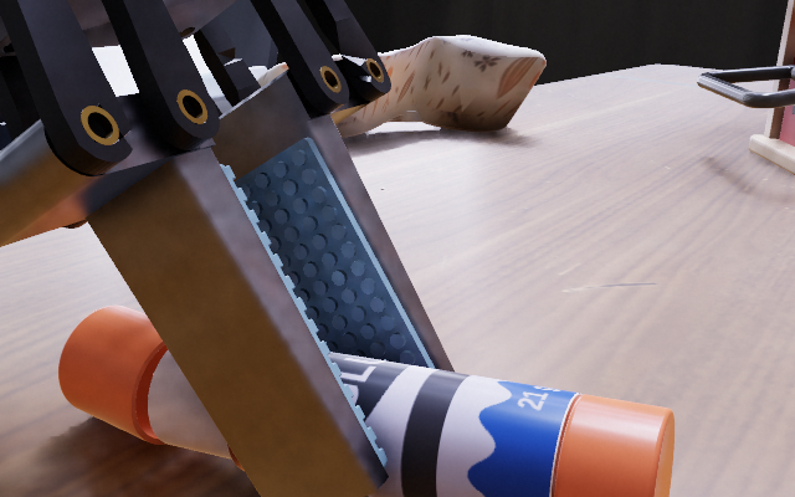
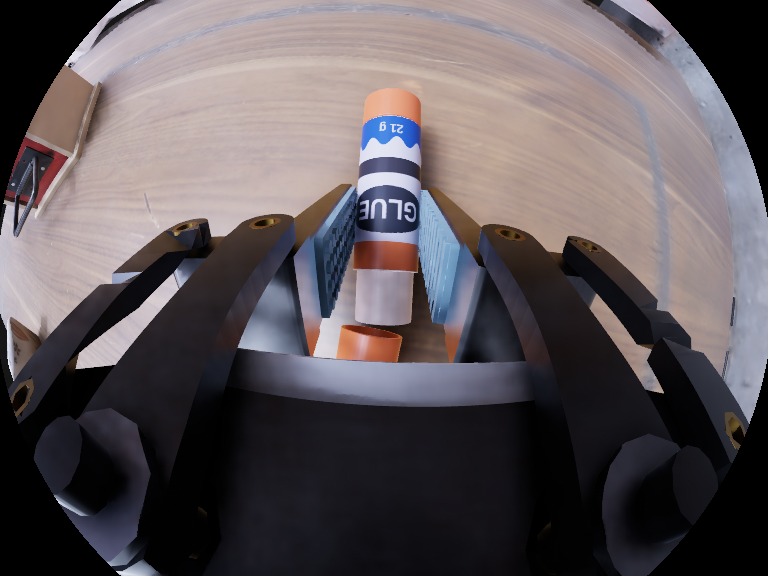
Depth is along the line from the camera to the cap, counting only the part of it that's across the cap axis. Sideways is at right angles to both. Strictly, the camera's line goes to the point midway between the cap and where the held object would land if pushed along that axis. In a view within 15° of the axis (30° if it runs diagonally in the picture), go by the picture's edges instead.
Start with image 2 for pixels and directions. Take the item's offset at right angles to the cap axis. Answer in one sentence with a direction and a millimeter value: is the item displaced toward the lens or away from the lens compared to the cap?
It is displaced 3 mm toward the lens.
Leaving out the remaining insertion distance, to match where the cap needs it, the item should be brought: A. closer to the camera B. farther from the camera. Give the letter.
B
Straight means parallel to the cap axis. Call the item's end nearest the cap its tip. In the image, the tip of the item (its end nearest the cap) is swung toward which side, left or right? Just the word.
right
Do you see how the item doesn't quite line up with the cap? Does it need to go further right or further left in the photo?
It needs to go further left.
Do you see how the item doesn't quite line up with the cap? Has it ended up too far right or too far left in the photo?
It's ended up too far right.
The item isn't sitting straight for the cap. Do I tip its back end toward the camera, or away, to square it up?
Away
